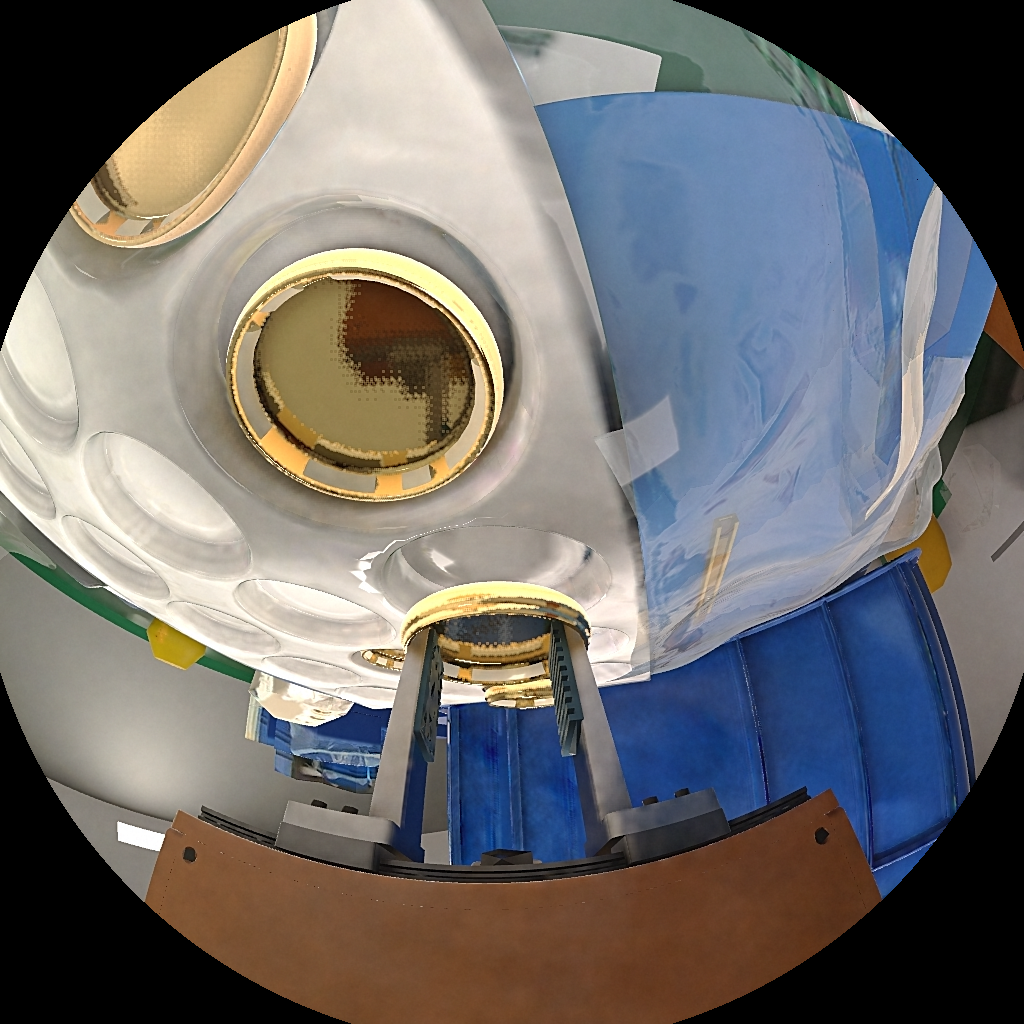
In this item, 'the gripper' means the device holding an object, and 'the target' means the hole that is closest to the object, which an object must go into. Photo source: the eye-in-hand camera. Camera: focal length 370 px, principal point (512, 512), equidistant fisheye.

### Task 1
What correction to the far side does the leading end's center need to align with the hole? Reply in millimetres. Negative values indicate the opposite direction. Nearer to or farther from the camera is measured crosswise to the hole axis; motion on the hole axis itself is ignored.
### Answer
-4

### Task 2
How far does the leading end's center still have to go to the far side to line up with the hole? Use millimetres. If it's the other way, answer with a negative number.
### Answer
-4

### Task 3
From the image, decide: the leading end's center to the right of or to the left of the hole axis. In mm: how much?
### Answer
left, 1 mm

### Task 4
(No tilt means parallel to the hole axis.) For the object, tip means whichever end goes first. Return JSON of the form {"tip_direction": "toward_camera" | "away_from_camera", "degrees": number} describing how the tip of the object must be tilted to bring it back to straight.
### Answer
{"tip_direction": "toward_camera", "degrees": 8}

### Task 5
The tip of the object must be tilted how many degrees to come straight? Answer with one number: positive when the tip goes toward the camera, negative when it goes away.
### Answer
+8°
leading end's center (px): (495, 630)
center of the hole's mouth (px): (496, 594)
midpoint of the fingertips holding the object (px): (496, 647)
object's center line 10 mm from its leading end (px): (496, 655)
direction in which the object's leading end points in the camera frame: [-0.05, -0.70, 0.71]
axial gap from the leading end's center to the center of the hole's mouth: 12 mm
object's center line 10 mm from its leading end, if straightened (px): (496, 656)
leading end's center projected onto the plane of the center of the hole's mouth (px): (494, 599)
